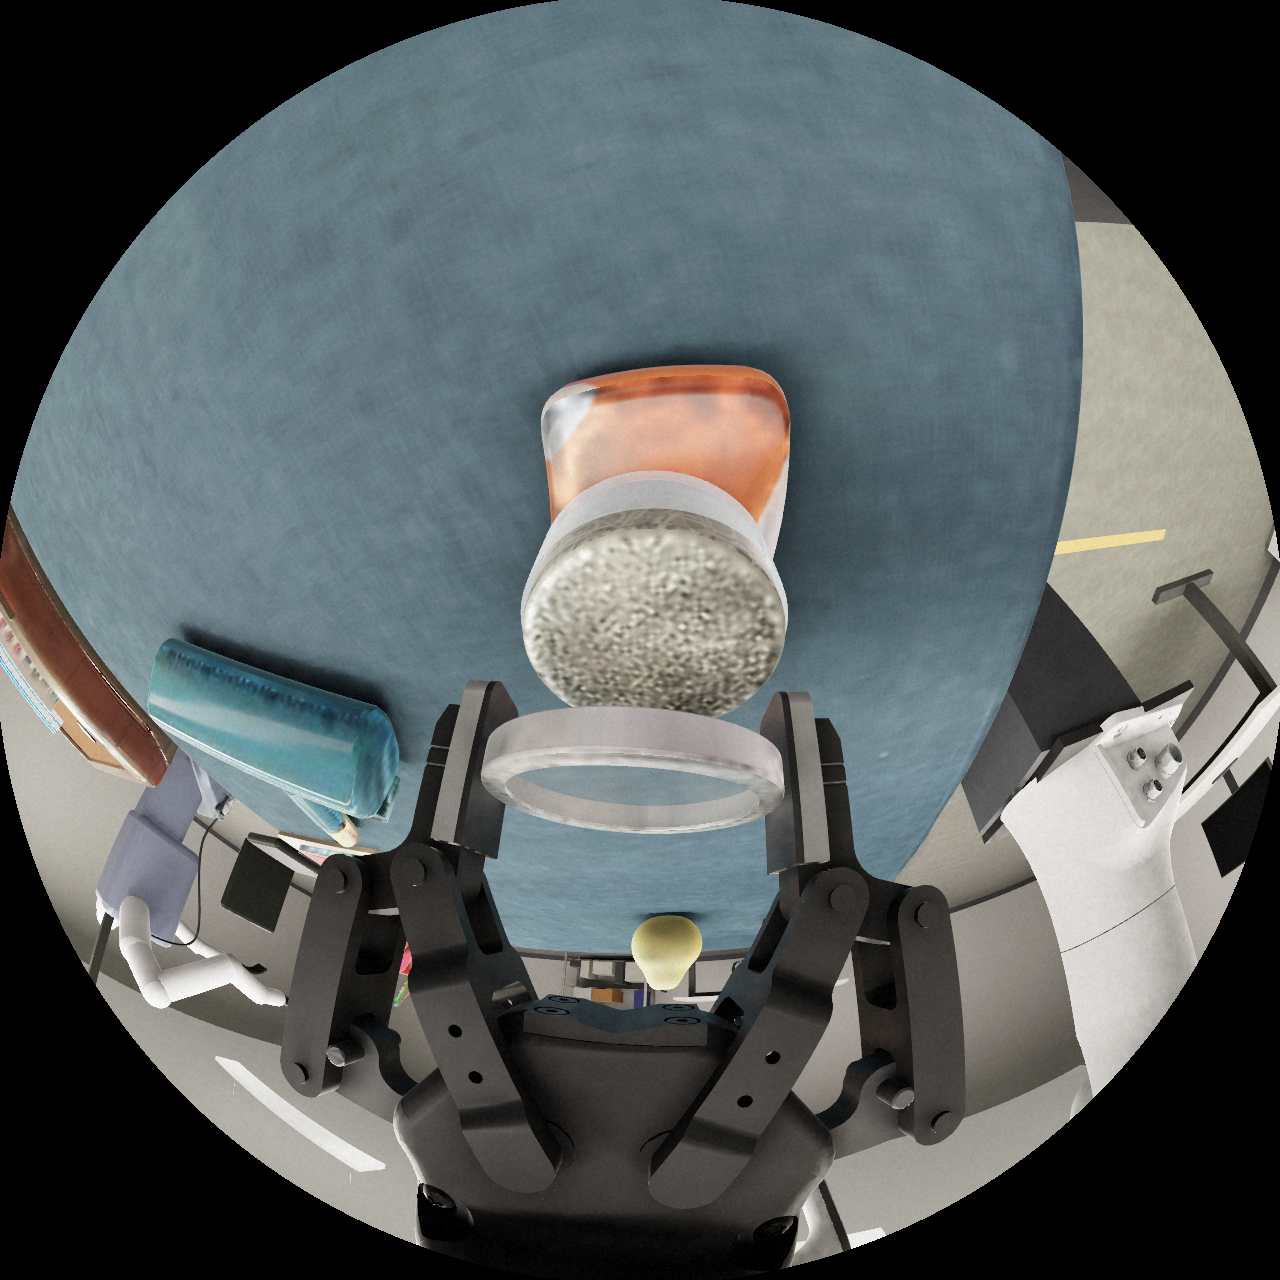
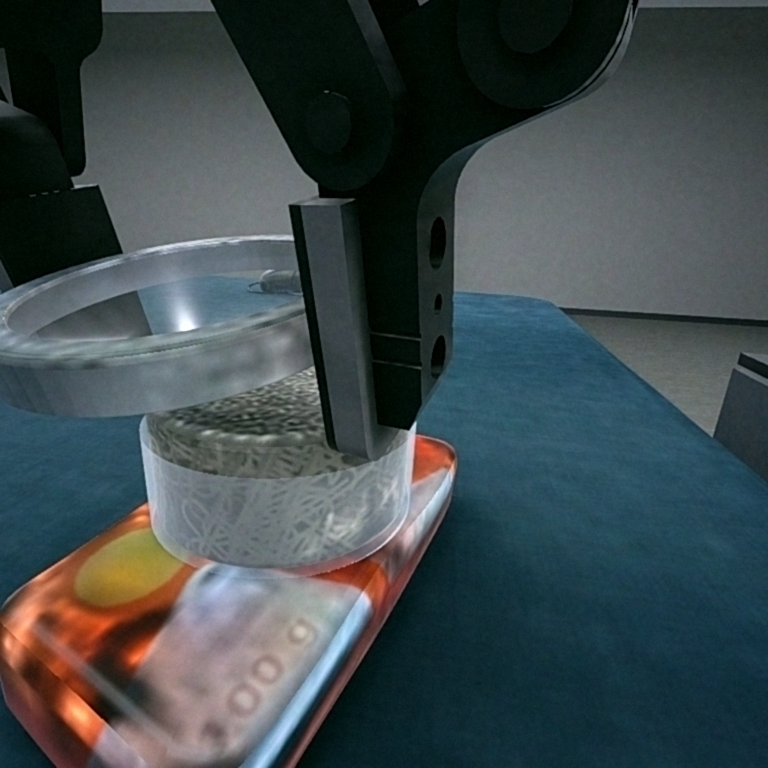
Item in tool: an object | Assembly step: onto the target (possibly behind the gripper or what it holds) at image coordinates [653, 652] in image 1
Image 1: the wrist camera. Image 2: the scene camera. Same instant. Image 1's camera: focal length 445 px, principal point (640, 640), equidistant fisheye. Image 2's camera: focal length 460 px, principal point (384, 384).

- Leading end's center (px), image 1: (633, 771)
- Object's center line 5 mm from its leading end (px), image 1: (632, 793)
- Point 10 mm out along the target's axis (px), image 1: (652, 688)
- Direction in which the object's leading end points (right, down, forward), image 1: [0.05, -0.81, 0.58]
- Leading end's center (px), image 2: (201, 319)
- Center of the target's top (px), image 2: (284, 385)
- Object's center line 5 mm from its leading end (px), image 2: (194, 292)
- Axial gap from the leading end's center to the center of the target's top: 0.0172 m
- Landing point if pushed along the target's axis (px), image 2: (209, 409)
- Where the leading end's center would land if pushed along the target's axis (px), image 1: (636, 709)

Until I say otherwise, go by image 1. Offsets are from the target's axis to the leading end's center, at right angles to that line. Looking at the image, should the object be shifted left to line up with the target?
No

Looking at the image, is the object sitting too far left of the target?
Yes

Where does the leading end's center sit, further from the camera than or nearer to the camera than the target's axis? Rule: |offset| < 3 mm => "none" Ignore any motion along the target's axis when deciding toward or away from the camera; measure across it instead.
Further

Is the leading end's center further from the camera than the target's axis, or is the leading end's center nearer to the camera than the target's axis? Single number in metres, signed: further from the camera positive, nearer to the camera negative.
0.0188

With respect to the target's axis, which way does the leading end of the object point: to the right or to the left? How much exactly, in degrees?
Right, 1 deg

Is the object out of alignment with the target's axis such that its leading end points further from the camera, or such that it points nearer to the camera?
Nearer
